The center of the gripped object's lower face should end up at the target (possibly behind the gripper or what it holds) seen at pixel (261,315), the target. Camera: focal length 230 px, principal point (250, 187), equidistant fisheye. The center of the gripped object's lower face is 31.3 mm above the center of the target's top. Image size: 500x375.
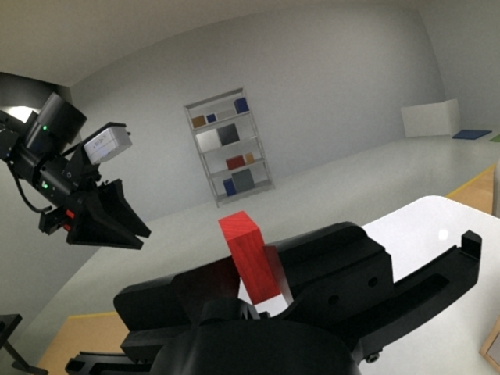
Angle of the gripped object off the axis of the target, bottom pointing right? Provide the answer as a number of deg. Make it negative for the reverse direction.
0.0

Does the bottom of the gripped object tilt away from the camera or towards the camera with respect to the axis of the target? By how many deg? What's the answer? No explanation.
1.6° towards

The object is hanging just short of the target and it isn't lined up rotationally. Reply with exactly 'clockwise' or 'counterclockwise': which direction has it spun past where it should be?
counterclockwise

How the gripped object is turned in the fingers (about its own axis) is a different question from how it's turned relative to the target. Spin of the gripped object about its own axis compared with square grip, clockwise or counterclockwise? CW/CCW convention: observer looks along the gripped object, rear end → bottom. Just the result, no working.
Counterclockwise

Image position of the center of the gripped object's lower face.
(258, 284)

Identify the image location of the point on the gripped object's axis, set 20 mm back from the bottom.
(249, 261)

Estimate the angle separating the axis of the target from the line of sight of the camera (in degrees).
45.0

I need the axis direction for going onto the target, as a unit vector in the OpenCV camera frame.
[0.30, 0.92, 0.24]

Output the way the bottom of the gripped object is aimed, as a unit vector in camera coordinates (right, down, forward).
[0.30, 0.93, 0.21]

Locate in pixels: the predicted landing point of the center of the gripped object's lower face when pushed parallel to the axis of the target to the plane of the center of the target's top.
(270, 313)

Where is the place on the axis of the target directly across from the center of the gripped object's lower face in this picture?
(249, 287)

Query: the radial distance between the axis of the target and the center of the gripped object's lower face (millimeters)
6
